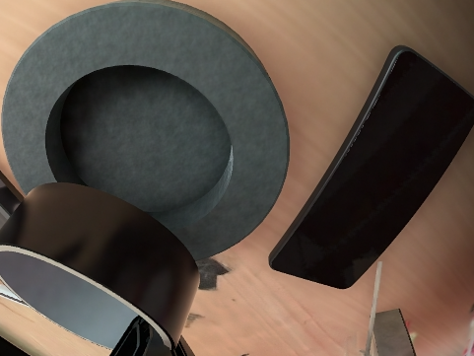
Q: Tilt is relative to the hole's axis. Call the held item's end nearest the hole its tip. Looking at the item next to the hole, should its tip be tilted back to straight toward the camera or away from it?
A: Its tip should be tilted back away from the camera.
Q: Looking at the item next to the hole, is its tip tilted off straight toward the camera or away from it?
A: Its tip is tilted off toward the camera.
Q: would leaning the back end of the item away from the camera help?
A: no
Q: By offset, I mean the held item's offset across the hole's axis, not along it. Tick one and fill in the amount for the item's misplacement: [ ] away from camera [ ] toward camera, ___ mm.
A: Away from camera, 32.7 mm
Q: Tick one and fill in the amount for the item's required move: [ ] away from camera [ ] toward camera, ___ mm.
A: Toward camera, 32.7 mm
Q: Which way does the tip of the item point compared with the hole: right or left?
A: Right
